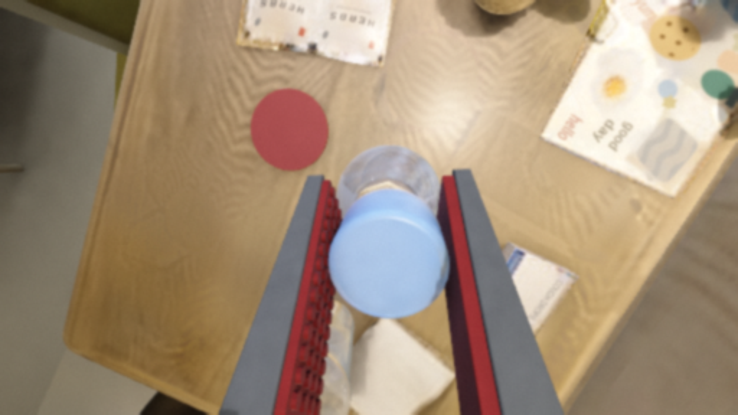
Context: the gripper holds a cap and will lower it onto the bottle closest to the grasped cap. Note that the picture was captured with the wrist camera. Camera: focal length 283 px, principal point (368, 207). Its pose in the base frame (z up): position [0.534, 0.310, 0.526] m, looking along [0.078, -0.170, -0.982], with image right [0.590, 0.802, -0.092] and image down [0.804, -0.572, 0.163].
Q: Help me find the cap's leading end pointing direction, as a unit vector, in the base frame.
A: [-0.10, 0.08, -0.99]
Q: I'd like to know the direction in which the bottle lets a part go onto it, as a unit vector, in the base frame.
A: [0.00, 0.00, -1.00]
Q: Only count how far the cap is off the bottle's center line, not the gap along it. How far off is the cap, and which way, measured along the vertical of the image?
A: 2.1 mm toward the bottom
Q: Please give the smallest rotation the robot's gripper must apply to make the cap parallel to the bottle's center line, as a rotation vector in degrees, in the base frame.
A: [-5, -6, 0]
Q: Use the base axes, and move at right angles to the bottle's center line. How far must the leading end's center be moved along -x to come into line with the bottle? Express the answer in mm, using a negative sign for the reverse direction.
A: 3.2
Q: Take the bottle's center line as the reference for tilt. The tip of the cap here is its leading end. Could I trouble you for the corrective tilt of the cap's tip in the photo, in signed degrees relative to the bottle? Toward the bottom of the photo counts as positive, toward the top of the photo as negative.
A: +7.6°
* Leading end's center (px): (389, 235)
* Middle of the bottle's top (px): (383, 220)
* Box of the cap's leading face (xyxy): [341, 187, 439, 278]
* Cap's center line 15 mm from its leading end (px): (388, 256)
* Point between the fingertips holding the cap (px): (388, 205)
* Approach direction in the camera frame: [0.09, -0.16, 0.98]
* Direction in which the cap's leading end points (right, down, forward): [0.10, -0.29, 0.95]
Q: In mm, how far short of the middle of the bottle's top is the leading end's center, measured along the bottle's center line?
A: Hard to tell from nearly end-on: roughly 8 to 19 mm. A look from the side would settle it.
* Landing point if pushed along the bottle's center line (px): (390, 226)
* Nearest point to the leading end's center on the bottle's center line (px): (382, 228)
